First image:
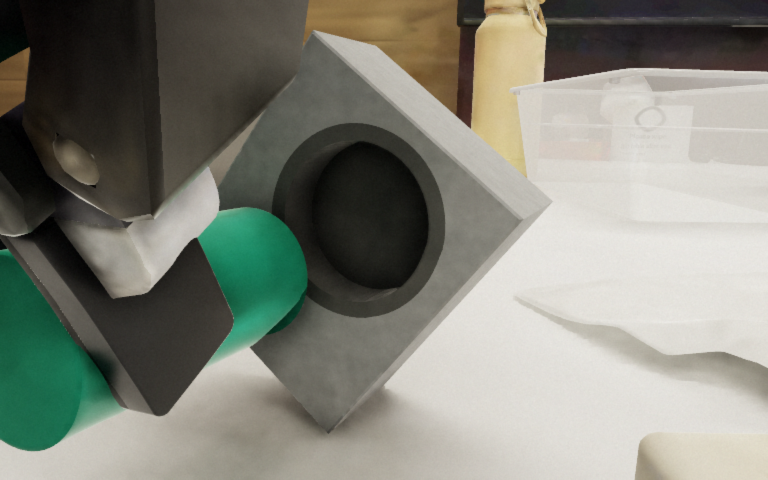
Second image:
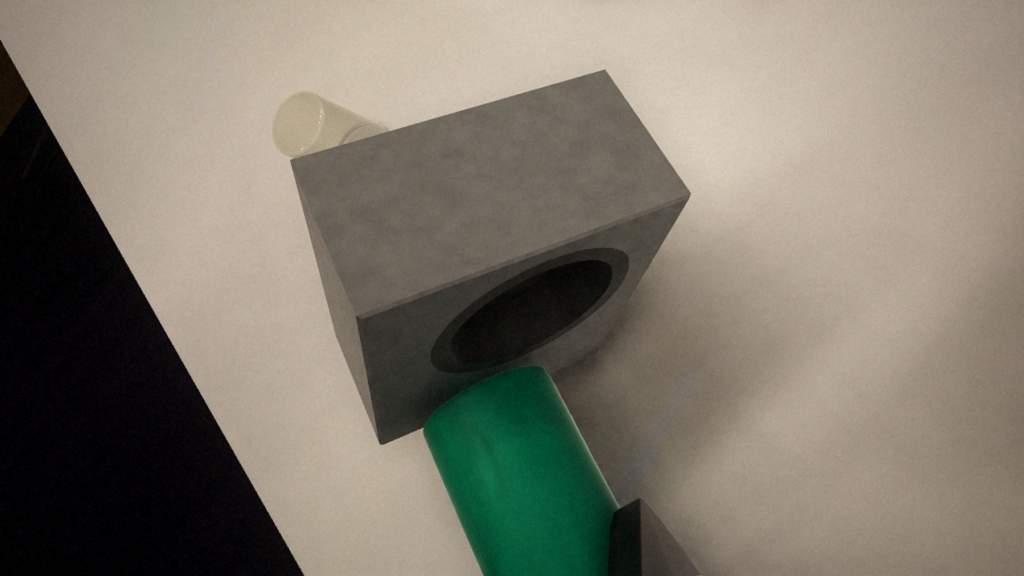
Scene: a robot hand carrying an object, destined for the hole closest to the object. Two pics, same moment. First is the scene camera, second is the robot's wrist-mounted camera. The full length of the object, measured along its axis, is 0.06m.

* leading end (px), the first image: [253, 272]
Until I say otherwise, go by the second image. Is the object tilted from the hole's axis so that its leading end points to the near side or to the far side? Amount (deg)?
far side, 1 degree
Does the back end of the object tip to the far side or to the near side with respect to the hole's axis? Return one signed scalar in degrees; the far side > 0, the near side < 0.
-1
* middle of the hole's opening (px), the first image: [352, 223]
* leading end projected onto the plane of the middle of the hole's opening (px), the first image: [267, 267]
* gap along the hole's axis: 6 mm
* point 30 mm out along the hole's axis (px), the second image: [606, 453]
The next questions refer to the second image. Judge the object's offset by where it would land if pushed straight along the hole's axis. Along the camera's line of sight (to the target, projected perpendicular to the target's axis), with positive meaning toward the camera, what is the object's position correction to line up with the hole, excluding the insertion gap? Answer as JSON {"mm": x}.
{"mm": 21}
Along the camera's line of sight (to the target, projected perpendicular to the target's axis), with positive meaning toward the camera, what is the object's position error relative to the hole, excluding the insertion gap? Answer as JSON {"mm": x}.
{"mm": -21}
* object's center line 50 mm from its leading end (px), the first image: [67, 333]
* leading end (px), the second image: [485, 400]
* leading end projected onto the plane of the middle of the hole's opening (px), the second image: [475, 379]
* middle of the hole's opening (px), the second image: [532, 315]
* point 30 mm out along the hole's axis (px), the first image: [273, 246]
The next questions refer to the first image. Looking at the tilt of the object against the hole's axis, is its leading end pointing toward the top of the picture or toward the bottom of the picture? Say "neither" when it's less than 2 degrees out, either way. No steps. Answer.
neither
